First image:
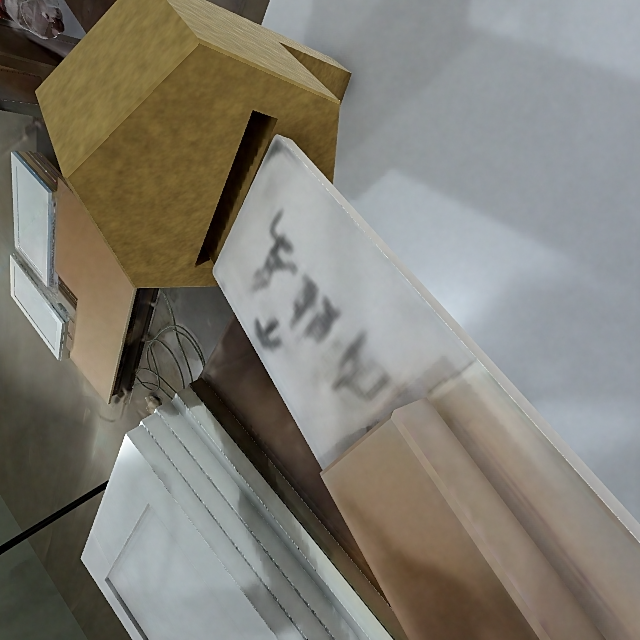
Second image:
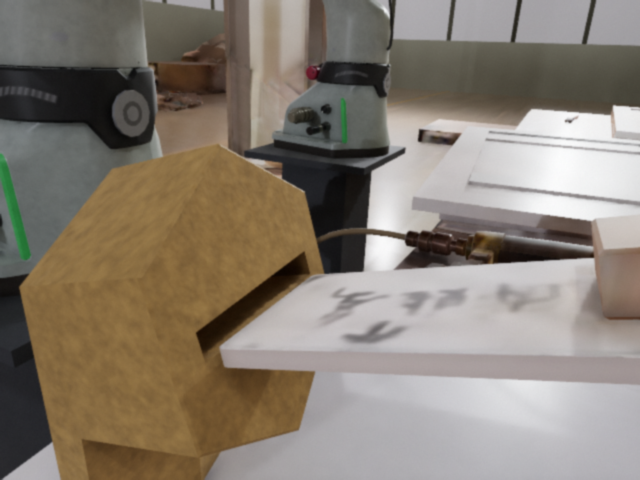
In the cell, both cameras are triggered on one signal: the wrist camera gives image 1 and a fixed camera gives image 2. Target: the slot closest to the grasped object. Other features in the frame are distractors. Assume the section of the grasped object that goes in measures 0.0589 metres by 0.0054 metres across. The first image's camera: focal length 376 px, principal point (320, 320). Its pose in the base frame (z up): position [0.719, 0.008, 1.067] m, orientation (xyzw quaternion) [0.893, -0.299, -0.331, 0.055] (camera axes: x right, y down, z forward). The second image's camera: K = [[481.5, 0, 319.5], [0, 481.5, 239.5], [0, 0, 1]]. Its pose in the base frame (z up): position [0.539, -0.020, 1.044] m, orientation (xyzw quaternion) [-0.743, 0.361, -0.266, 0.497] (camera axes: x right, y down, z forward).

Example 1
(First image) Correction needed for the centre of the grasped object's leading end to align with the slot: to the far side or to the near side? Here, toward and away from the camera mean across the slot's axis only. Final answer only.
Near side
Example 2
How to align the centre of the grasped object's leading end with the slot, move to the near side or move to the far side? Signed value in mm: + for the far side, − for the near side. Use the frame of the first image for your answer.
-4
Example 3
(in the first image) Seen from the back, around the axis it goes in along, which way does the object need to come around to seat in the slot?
Counterclockwise
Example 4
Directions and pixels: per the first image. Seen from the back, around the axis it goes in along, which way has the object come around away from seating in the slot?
Clockwise
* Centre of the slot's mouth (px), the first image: (231, 201)
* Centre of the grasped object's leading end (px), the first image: (246, 210)
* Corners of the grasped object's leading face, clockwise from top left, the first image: (275, 132), (289, 137), (223, 270), (211, 270)
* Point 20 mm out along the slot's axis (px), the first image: (254, 239)
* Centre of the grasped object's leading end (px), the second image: (273, 313)
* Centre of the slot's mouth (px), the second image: (263, 297)
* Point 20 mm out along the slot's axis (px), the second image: (318, 295)
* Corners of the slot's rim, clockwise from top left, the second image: (195, 332), (304, 250), (310, 273), (205, 364)
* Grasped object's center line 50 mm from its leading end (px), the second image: (431, 310)
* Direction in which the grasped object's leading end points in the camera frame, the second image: [-0.88, 0.08, 0.46]
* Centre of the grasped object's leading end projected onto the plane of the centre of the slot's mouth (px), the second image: (266, 313)
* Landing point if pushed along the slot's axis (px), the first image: (242, 205)
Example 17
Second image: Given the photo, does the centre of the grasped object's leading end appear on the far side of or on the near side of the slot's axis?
Far side
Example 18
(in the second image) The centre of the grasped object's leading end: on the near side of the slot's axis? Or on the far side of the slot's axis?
Far side
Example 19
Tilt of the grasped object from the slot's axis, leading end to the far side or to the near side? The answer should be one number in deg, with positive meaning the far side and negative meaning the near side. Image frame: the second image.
-1
